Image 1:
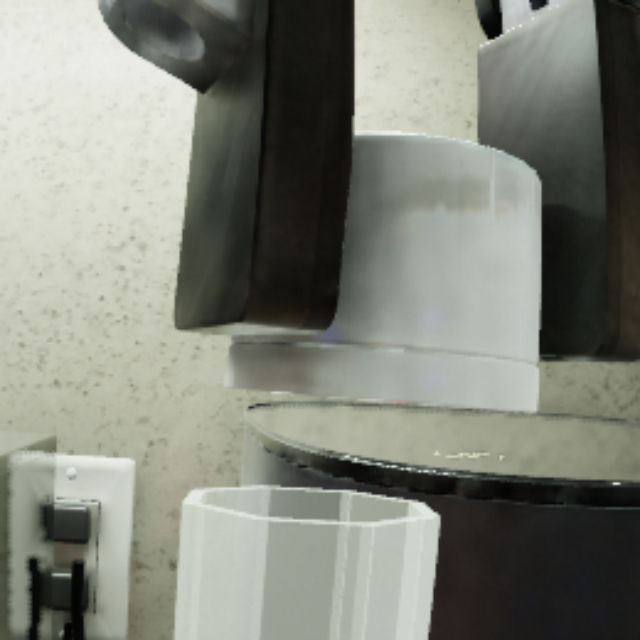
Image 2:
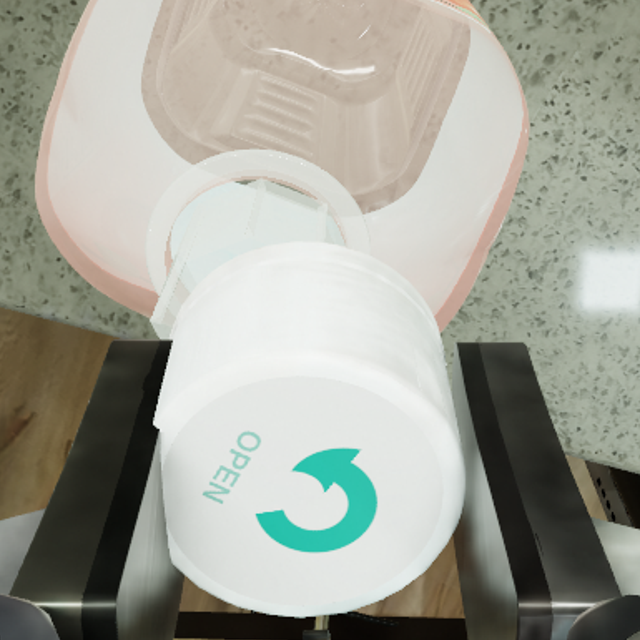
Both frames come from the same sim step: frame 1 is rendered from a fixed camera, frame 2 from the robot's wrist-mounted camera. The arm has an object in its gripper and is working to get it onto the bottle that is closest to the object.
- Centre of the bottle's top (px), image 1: (311, 503)
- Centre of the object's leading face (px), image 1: (381, 401)
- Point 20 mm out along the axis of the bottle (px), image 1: (323, 292)
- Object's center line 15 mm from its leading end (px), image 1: (390, 249)
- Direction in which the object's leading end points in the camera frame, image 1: [-0.08, 1.00, 0.01]
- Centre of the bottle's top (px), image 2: (253, 321)
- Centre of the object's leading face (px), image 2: (306, 362)
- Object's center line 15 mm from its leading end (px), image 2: (302, 442)
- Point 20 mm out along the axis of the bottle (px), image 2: (234, 413)
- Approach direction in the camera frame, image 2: [0.01, -0.34, 0.94]
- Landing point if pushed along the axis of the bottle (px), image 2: (309, 320)
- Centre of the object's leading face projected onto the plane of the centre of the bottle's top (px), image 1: (374, 502)

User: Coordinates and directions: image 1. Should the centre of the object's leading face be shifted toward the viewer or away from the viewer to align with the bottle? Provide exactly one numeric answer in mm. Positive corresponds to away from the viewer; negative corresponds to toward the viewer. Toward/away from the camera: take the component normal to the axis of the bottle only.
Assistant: -3.4

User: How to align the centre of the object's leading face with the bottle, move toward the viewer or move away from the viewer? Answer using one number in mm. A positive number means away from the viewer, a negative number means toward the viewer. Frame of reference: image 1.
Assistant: -3.4

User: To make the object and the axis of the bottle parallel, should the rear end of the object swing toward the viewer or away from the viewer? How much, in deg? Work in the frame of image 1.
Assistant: 0°

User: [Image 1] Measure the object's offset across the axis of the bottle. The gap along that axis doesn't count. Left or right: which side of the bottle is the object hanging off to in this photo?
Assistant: right

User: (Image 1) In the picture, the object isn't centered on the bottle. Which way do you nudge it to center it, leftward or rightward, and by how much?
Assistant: Leftward, 6.1 mm

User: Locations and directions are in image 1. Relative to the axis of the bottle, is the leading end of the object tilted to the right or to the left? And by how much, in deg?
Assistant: 1° left

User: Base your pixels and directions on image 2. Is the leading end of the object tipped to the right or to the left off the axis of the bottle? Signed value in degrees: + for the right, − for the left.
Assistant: -1
